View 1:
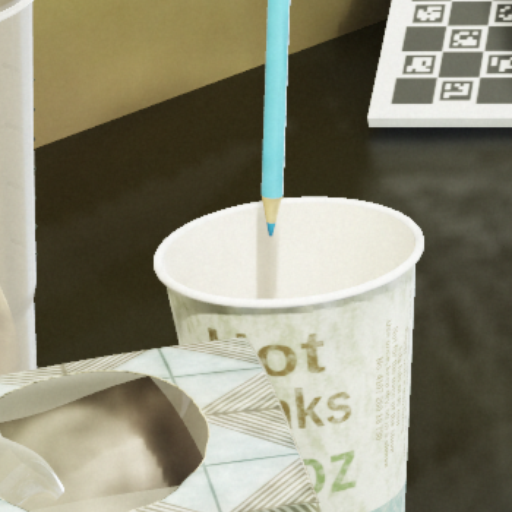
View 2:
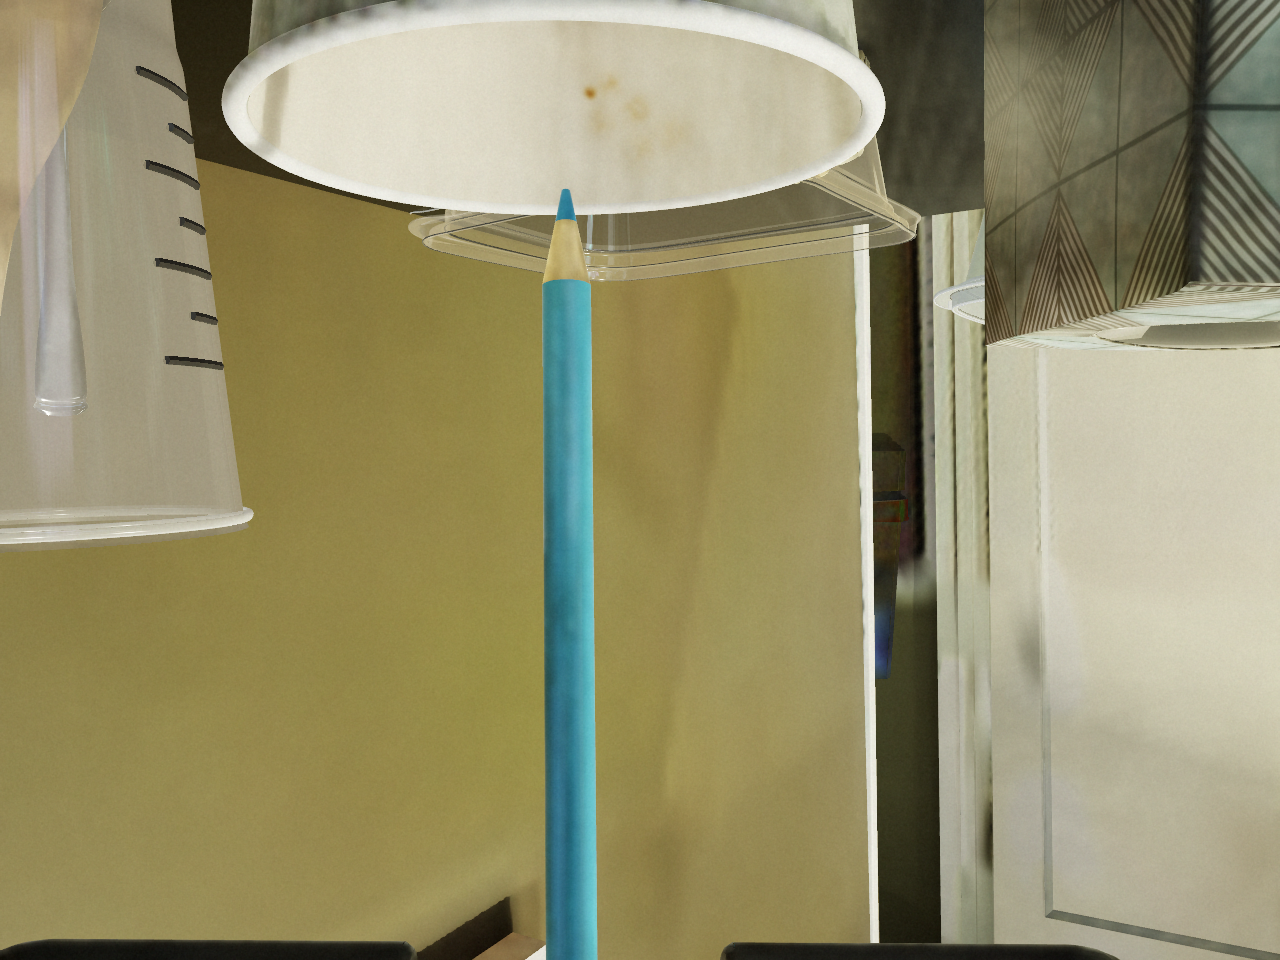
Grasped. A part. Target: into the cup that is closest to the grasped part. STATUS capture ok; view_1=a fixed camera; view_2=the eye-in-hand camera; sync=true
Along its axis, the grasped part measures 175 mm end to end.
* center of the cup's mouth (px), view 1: (288,246)
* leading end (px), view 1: (270,236)
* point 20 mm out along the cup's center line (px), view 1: (283,190)
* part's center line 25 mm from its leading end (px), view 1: (273,164)
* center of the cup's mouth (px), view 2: (560,144)
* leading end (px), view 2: (565,188)
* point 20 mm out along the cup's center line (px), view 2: (563,287)
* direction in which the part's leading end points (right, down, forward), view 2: [-0.01, -1.00, 0.09]
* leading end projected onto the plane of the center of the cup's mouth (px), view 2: (565,156)
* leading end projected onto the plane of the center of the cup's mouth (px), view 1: (271,249)

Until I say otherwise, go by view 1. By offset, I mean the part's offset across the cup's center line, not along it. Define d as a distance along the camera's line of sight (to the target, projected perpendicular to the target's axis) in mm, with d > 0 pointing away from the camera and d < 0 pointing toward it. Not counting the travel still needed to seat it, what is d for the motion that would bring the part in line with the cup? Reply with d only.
1.0

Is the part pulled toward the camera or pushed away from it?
pulled

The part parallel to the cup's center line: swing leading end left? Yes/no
no

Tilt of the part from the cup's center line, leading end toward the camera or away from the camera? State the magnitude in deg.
toward, 1°

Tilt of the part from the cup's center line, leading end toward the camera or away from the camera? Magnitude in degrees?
toward, 1°

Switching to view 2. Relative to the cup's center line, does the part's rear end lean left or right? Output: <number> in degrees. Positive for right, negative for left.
-1

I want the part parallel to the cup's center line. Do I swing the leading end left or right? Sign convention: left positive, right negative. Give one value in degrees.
1
